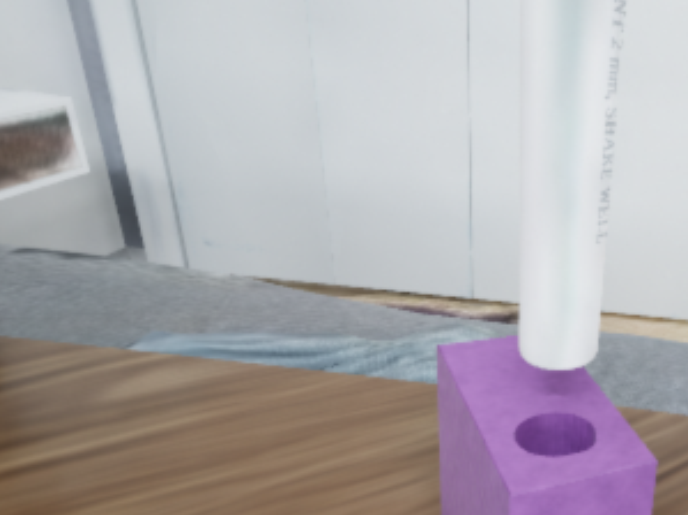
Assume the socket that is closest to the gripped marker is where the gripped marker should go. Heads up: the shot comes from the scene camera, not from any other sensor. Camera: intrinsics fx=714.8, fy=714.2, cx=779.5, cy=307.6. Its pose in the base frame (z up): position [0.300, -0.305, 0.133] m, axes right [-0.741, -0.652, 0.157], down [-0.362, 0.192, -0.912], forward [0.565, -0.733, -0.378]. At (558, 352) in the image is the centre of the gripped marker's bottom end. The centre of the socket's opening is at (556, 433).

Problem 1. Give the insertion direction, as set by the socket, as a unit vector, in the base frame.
[0.00, 0.00, -1.00]
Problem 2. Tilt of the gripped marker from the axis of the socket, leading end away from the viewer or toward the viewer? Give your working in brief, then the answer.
If it were straight, the gripped marker would be seen about 63° from end-on
It's seen about 59° from end-on
Its upper end leans 63 - 59 = 4° toward the viewer, so its leading end points away from the viewer
Answer: away
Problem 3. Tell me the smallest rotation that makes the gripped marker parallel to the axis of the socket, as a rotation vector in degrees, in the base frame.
[2, 2, 0]
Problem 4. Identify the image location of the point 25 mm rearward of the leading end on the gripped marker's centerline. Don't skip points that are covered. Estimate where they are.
(563, 225)
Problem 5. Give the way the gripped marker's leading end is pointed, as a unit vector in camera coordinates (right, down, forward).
[-0.17, 0.89, 0.43]
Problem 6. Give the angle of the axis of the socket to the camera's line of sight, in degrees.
56
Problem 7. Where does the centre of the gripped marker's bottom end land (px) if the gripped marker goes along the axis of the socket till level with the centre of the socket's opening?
(555, 429)
